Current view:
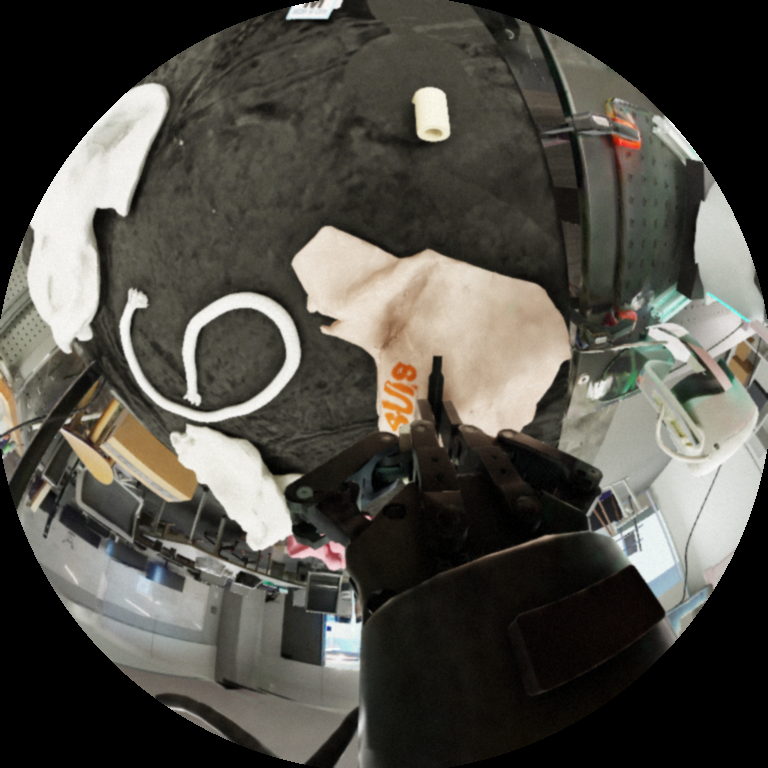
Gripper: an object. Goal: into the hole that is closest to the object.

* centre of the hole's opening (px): (433, 133)
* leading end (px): (437, 355)
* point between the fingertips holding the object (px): (430, 415)
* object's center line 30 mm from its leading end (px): (434, 402)
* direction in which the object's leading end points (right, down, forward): [0.01, -0.96, -0.27]
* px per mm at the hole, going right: 1.7
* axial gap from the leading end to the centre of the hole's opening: 140.8 mm
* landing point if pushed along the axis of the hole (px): (434, 138)
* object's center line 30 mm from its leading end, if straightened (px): (435, 401)

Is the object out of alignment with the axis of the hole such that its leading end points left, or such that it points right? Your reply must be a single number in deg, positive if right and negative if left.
1

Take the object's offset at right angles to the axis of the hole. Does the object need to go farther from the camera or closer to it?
Closer to the camera, by 6.3 mm.

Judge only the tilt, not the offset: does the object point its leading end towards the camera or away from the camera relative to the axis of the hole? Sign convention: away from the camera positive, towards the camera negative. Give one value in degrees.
3

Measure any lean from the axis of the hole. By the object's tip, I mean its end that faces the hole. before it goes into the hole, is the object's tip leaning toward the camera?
no
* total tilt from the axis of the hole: 3°
